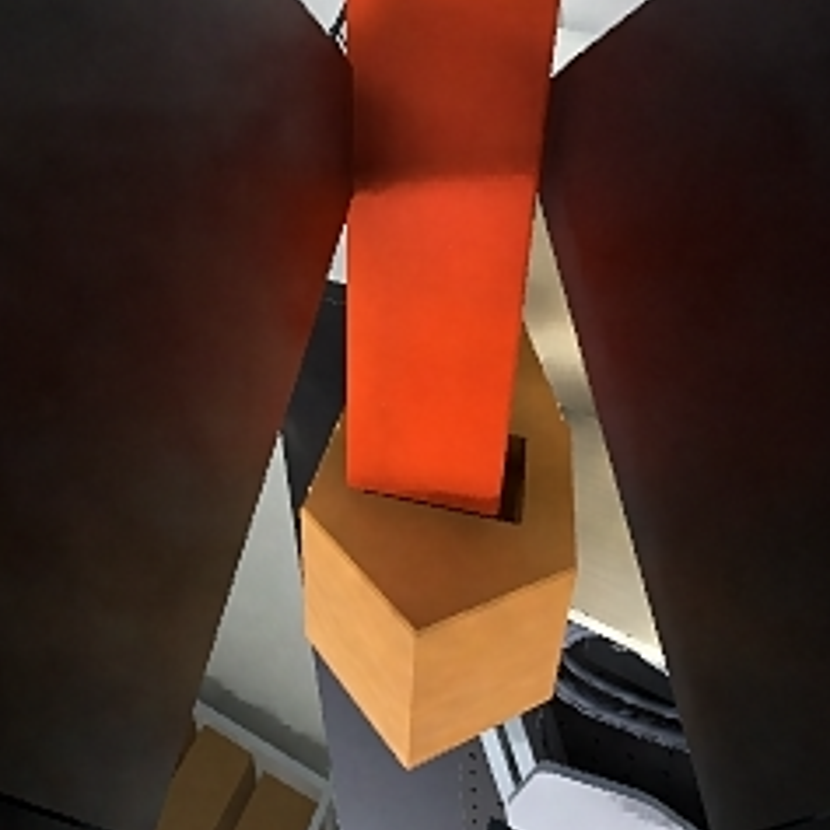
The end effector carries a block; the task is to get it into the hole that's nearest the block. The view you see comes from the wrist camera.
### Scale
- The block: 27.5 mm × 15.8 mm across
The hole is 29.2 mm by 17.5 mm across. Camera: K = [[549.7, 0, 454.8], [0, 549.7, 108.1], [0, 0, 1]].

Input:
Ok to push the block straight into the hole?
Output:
No. Shift the block 3.7 mm right and 0.7 mm farther from the camera. Then push it straight in.
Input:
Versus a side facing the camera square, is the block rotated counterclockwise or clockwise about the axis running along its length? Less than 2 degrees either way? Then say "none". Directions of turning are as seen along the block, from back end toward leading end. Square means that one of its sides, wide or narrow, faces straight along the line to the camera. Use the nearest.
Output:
clockwise
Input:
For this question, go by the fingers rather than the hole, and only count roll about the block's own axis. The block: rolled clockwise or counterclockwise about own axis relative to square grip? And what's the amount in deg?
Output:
clockwise, 10 degrees
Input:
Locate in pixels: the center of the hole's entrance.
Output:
(448, 462)
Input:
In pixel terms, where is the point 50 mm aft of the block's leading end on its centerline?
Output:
(443, 232)
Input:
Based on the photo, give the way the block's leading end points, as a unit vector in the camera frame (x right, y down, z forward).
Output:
[-0.06, 0.95, 0.32]
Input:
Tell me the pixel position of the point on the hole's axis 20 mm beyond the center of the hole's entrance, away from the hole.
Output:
(454, 380)
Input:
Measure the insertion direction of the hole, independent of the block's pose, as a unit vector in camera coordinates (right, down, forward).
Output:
[-0.06, 0.94, 0.33]
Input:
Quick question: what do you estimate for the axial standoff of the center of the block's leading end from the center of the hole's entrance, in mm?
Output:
0.6 mm
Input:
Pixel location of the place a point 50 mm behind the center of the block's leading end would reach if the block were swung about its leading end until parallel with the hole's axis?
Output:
(443, 233)
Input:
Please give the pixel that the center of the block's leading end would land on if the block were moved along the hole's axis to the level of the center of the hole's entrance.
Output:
(429, 464)
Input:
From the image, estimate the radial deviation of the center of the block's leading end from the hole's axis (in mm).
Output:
3.7 mm
